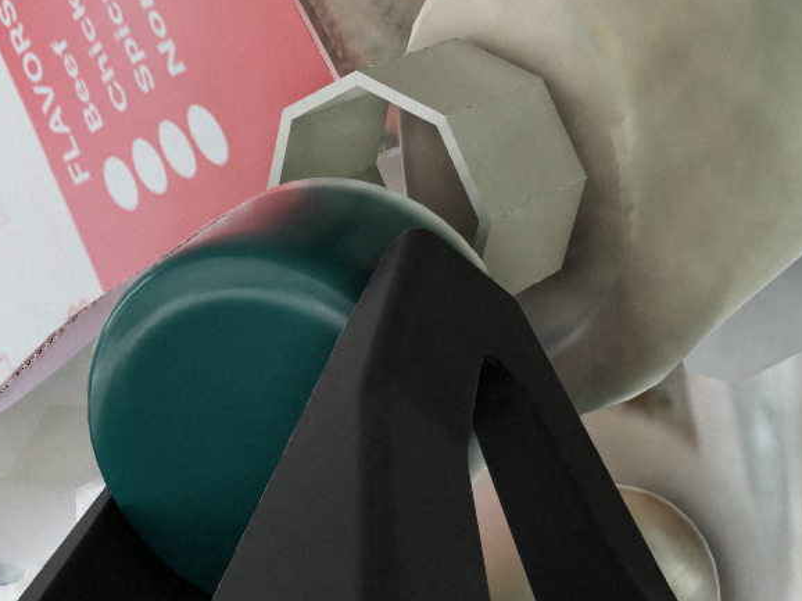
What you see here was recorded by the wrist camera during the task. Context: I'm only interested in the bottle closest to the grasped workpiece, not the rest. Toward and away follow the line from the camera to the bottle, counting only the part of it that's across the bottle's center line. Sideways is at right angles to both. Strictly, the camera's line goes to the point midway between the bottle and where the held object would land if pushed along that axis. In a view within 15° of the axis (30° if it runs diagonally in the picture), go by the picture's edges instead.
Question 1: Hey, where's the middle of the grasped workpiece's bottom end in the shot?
[345, 349]
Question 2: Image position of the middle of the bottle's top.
[371, 212]
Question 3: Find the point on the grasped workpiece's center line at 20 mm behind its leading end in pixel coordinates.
[265, 431]
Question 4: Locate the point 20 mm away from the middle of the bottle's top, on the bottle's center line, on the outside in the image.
[244, 267]
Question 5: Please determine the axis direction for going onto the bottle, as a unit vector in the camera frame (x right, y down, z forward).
[0.61, -0.20, 0.77]
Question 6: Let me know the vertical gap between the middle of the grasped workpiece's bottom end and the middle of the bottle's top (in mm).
11.1 mm
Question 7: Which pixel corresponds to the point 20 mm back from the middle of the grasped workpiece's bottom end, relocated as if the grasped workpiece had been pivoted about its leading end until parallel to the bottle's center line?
[208, 420]
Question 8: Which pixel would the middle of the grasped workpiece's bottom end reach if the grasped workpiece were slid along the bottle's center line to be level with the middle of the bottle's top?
[412, 315]
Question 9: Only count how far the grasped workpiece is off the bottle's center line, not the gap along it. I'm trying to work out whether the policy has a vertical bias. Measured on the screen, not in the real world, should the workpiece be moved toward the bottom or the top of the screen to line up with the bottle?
Top
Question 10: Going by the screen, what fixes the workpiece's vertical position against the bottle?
Bring it higher
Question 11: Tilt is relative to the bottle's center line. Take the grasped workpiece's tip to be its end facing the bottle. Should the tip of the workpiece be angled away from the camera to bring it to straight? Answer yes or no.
no
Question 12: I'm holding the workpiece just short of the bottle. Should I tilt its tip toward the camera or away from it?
Toward the camera.
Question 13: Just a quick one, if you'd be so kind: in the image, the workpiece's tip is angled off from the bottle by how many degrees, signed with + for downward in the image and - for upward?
-9°
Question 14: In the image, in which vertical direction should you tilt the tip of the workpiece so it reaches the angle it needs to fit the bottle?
Down
